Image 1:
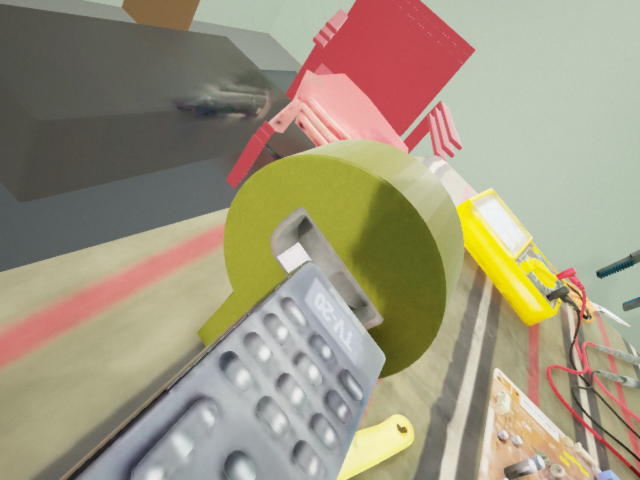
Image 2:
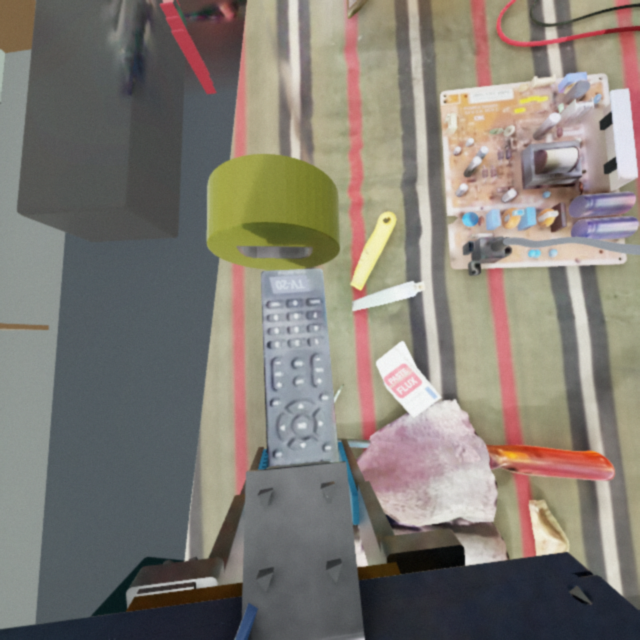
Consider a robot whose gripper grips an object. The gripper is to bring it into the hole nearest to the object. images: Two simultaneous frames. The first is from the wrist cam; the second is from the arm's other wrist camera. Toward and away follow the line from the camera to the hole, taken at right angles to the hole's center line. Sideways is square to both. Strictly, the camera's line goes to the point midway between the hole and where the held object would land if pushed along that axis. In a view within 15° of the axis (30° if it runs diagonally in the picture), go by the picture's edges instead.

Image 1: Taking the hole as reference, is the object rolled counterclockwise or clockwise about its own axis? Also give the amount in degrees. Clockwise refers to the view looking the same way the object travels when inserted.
0°

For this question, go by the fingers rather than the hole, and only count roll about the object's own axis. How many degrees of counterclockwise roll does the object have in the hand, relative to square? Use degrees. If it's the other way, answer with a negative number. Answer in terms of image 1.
-1

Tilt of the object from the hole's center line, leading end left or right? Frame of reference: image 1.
Left

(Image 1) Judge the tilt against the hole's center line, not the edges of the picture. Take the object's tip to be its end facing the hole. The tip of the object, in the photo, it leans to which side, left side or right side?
left

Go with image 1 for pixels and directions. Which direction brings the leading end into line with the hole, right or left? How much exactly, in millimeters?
Left, 12.9 mm

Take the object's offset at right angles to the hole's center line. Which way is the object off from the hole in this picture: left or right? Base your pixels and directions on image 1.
right
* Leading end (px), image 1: [330, 318]
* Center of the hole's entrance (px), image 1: [319, 277]
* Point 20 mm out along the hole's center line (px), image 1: [294, 301]
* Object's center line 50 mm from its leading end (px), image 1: [253, 428]
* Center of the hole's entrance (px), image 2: [276, 252]
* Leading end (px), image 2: [292, 273]
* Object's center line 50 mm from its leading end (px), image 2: [296, 342]
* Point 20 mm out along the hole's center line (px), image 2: [276, 278]
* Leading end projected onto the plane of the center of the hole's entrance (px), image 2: [291, 249]
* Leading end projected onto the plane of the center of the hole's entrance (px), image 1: [349, 295]

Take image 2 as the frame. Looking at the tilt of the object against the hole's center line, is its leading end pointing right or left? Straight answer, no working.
Left

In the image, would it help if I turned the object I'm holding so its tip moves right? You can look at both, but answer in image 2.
Yes

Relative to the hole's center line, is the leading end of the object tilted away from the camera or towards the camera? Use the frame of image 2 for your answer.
Away

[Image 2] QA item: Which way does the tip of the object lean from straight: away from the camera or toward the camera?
The tip leans 3° away from the camera.
